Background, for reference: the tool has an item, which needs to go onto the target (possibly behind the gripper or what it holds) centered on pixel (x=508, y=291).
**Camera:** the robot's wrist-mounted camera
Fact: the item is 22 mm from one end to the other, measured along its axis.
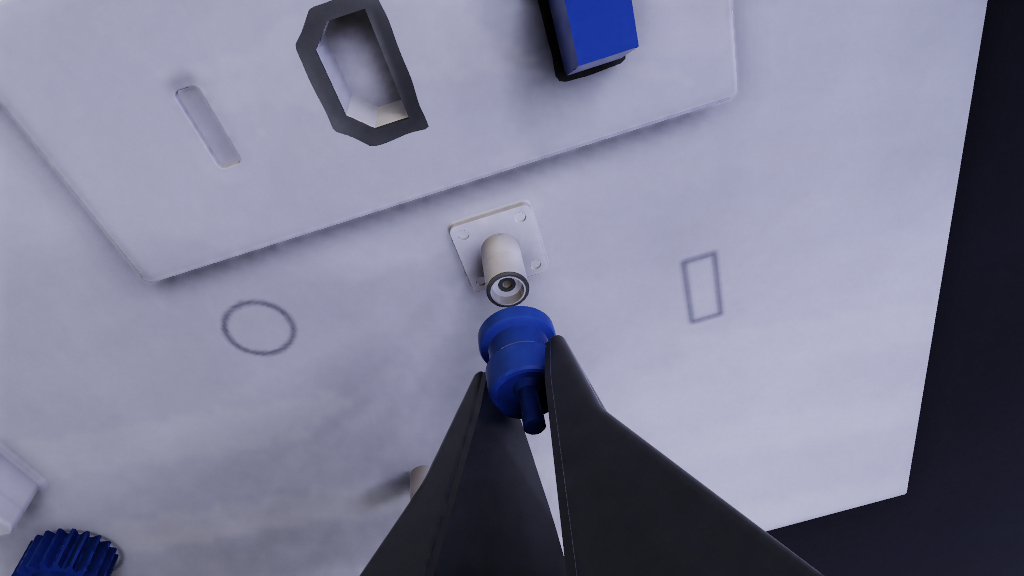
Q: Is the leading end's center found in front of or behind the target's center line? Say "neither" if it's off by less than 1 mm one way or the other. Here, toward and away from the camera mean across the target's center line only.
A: Behind
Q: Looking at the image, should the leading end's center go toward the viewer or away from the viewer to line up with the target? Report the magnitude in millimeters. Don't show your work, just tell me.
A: Toward, 2 mm
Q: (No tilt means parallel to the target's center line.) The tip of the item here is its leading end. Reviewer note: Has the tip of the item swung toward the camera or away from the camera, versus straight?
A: The tip has swung 3° toward the camera.
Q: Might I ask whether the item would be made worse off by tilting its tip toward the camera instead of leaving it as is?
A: Yes
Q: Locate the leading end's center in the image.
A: (515, 333)
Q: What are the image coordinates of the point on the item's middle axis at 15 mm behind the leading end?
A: (528, 395)
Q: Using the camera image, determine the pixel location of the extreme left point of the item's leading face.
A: (477, 341)
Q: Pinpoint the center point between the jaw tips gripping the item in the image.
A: (537, 380)
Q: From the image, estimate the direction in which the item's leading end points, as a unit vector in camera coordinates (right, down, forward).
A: [-0.13, -0.62, 0.78]
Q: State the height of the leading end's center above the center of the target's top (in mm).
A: 11 mm
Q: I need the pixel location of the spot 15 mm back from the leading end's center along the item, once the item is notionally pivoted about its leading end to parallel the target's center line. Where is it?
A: (526, 392)
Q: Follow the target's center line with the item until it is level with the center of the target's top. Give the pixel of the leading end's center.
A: (509, 298)
